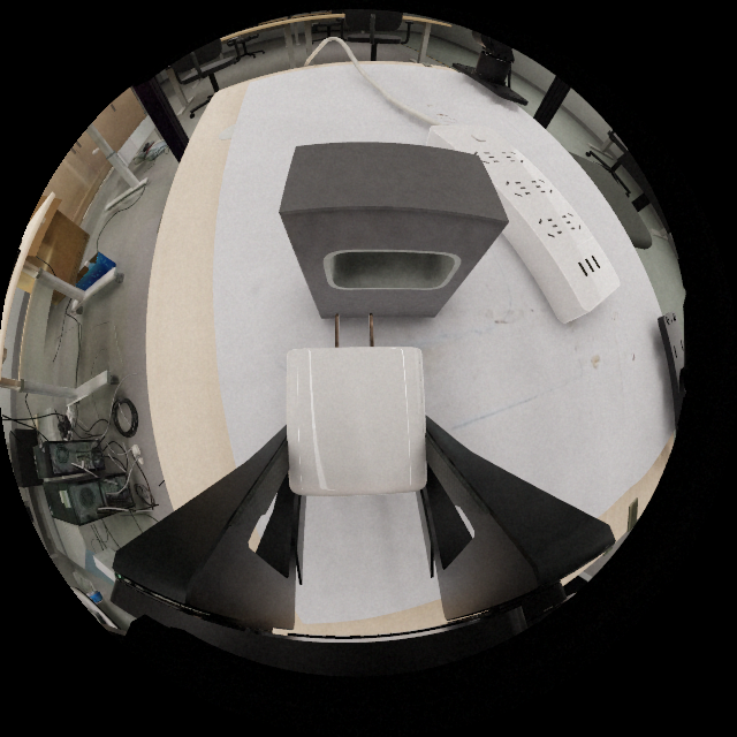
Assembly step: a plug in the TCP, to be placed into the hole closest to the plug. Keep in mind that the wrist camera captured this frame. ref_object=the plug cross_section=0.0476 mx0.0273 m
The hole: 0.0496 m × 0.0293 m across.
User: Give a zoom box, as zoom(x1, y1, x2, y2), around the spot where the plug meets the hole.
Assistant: zoom(130, 170, 530, 570)
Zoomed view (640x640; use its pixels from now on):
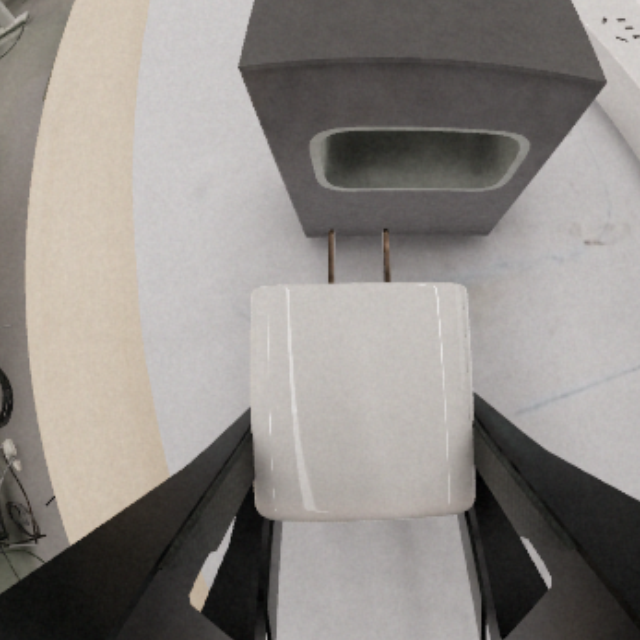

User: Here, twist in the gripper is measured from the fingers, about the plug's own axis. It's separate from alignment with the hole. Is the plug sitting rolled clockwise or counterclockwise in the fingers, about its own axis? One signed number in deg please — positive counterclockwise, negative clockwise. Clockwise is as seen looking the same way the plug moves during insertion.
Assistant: -1

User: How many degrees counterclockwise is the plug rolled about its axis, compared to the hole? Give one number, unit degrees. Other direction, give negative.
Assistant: -2

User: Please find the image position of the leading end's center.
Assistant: (358, 229)

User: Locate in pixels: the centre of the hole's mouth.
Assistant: (419, 162)

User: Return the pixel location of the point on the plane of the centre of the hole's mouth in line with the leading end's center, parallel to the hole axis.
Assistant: (357, 167)

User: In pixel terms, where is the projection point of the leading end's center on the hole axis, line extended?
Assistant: (423, 225)
